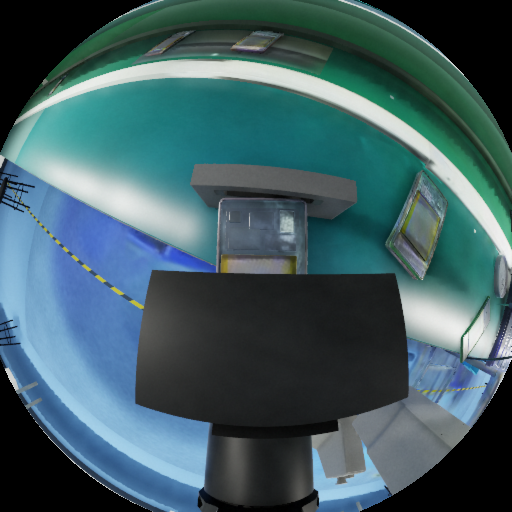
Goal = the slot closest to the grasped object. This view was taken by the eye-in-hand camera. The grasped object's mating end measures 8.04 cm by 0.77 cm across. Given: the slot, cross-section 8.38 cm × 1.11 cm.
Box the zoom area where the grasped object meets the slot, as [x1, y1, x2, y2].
[180, 170, 380, 370]
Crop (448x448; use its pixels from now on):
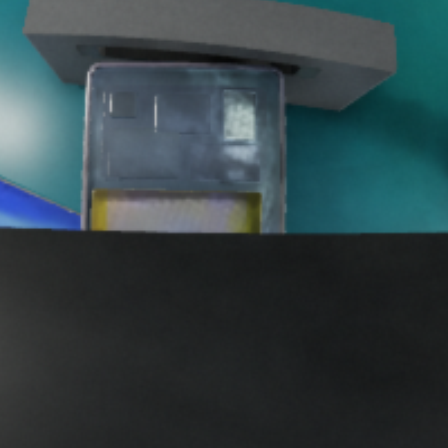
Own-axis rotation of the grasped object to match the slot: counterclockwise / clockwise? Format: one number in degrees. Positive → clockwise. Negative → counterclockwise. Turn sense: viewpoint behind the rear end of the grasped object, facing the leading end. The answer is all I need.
0
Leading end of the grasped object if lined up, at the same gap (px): x=198, y=65
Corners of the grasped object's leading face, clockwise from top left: x=92, y=61, x=280, y=65, x=275, y=71, x=95, y=67
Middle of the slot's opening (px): x=199, y=58
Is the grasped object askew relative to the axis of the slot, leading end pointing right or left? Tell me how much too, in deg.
4 degrees left
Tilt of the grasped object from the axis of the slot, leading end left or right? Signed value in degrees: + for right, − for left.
-4
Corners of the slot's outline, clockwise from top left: x=96, y=46, x=301, y=66, x=294, y=75, x=100, y=56
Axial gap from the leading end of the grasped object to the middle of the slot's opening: 3 mm
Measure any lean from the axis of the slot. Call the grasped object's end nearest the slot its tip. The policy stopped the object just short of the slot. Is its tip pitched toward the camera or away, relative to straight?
Its tip is pitched toward the camera.
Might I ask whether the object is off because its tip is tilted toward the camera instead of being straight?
Yes
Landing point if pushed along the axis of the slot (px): x=187, y=58
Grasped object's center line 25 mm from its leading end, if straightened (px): x=180, y=122
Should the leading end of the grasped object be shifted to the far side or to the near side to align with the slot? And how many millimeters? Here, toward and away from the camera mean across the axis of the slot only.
Hard to tell from this view: somewhere between 2 mm to the near side and 9 mm to the far side. A closer look or another angle would help.
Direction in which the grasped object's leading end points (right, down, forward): [0.02, -1.00, 0.03]
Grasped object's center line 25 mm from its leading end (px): x=185, y=123
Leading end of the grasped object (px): x=186, y=64
